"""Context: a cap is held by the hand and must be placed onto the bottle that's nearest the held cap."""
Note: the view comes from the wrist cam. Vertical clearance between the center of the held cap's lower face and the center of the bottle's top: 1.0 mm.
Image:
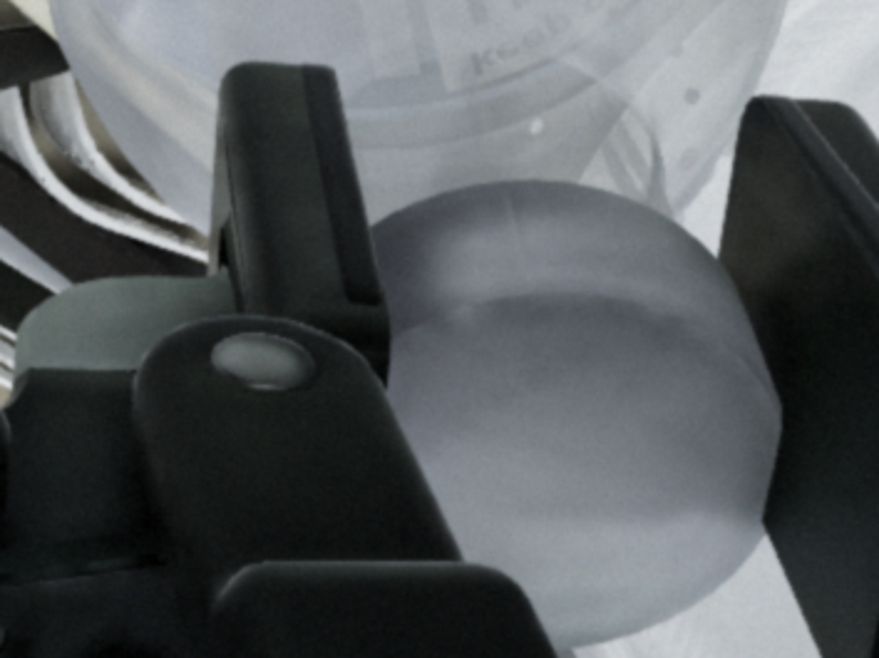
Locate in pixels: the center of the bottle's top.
(493, 286)
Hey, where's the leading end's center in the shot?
(511, 357)
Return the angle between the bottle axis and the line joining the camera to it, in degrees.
38.5
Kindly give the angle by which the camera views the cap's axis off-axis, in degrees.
40.4
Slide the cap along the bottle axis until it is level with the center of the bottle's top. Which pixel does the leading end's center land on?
(508, 347)
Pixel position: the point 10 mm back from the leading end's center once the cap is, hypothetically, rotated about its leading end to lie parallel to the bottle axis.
(536, 461)
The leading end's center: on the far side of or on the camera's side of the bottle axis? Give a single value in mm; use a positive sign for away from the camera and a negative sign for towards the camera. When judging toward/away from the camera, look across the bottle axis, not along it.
5
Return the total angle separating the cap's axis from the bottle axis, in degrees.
0.4
